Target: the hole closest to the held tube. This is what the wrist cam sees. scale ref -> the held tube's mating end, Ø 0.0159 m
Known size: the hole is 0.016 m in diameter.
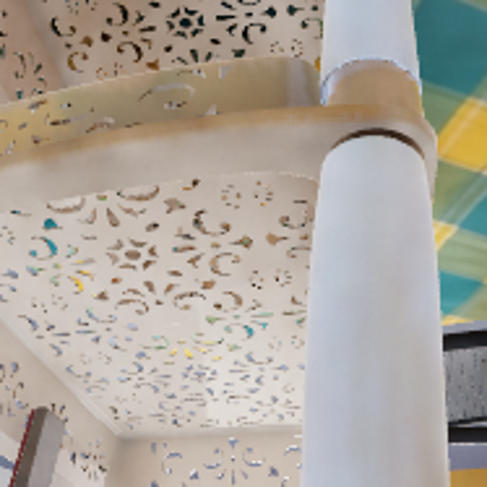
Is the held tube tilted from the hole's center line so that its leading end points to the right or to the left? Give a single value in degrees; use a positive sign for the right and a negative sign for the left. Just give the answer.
0

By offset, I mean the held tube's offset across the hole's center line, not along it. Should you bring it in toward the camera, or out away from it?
Out away from it

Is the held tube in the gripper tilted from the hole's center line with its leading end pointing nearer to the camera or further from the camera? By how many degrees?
further, 1°

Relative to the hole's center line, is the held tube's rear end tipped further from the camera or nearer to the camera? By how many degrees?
nearer, 1°
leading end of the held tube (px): (373, 170)
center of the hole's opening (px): (375, 162)
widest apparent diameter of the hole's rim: 99 px
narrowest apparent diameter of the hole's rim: 65 px
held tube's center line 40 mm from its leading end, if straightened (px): (376, 414)
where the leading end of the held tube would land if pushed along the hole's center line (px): (373, 125)
